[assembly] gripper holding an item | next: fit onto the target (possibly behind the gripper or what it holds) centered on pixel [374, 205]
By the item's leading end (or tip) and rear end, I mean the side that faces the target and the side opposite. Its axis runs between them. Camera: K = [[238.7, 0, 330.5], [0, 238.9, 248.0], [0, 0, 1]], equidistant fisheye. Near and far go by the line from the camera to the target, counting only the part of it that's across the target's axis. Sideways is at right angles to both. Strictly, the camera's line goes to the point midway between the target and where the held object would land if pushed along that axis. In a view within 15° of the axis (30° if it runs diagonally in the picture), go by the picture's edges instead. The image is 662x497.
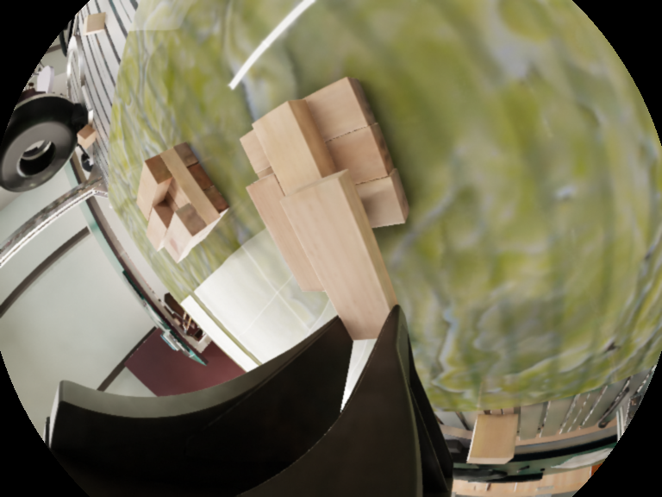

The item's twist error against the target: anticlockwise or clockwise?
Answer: The twist error is anticlockwise.
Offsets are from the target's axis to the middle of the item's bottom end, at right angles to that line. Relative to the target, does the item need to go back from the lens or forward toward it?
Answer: Forward toward the lens, 14 mm.
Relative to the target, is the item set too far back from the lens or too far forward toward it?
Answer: Too far back from the lens, 14 mm.
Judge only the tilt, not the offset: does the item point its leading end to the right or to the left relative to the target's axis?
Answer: Left
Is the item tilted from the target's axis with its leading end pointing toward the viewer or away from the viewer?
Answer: Away
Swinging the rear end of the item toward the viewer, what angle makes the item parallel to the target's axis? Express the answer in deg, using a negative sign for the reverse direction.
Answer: -9
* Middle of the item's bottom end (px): [354, 258]
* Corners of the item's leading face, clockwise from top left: [295, 188], [348, 168], [402, 314], [358, 319]
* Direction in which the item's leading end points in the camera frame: [0.29, -0.50, 0.82]
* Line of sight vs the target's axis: 29 degrees
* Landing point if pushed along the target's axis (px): [371, 230]
